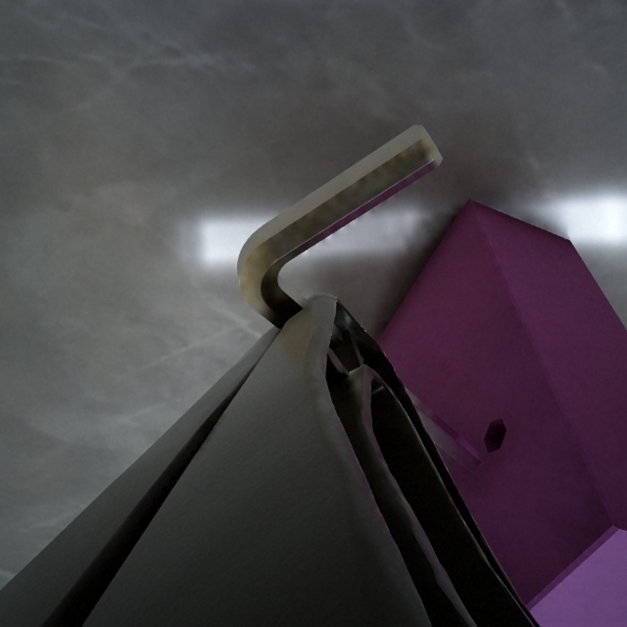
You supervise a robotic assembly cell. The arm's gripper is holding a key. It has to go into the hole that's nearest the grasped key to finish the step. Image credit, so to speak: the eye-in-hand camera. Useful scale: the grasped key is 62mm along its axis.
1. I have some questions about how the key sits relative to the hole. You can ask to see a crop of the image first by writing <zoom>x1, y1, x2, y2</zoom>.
<zoom>330, 310, 570, 550</zoom>
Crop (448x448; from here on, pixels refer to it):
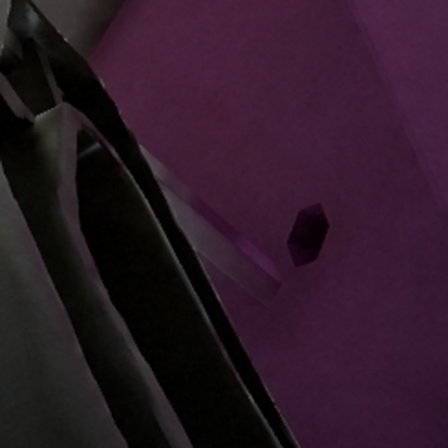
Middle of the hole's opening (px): (307, 234)
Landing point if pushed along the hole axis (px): (296, 296)
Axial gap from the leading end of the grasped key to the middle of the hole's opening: 3.8 mm

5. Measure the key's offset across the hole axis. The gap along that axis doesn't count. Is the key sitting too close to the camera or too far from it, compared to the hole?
Too close

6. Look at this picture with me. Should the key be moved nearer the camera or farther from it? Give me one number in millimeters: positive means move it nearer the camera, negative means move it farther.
-0.8 mm

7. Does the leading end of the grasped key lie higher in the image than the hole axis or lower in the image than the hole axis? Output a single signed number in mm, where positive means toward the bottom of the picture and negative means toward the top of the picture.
5.4

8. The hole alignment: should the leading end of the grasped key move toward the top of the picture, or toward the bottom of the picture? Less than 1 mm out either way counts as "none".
Up
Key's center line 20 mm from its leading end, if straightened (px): (51, 225)
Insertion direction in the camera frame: [0.91, 0.30, 0.28]

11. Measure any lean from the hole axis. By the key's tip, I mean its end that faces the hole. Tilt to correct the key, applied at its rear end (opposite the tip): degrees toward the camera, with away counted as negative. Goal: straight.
-32°

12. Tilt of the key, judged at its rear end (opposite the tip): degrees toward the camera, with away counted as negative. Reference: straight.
32°
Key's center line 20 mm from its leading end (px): (157, 196)
